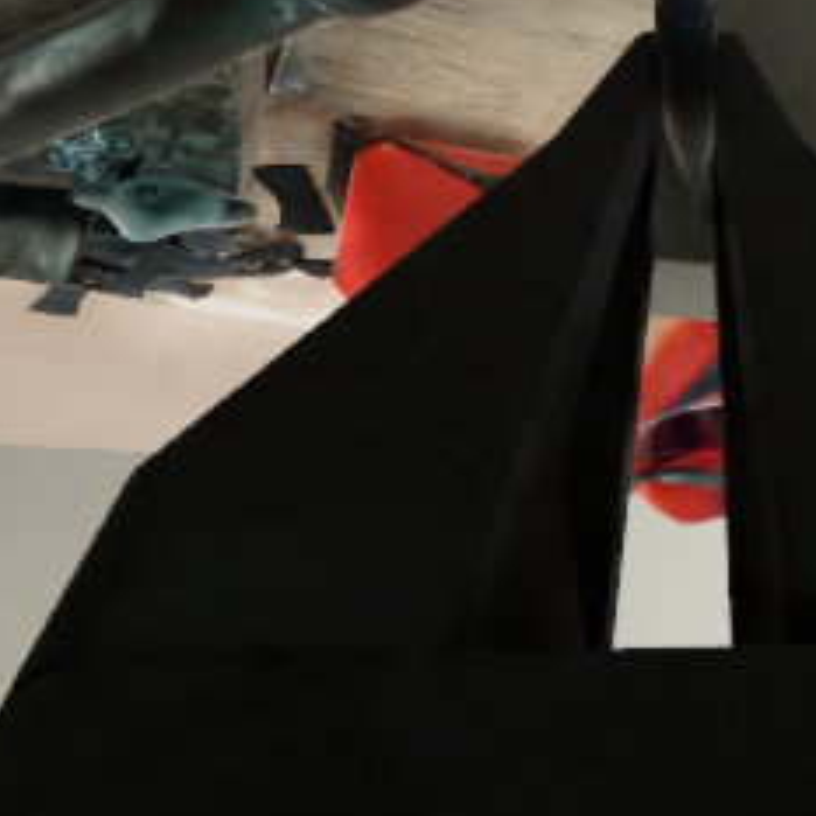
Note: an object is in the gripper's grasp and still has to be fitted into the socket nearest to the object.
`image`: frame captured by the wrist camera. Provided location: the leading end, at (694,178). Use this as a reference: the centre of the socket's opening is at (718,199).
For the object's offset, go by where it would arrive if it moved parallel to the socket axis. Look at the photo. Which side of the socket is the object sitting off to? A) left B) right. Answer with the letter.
A
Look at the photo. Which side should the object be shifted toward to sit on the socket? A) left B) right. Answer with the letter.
B
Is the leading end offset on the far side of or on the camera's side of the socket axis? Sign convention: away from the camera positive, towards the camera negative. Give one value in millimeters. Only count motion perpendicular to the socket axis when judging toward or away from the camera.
0
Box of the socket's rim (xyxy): [692, 175, 743, 225]
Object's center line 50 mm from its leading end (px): (686,15)
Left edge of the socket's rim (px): (692,198)
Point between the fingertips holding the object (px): (688,67)
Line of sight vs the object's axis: 23°
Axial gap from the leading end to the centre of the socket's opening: 10 mm
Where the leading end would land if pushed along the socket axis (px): (693,201)
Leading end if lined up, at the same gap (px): (719,177)
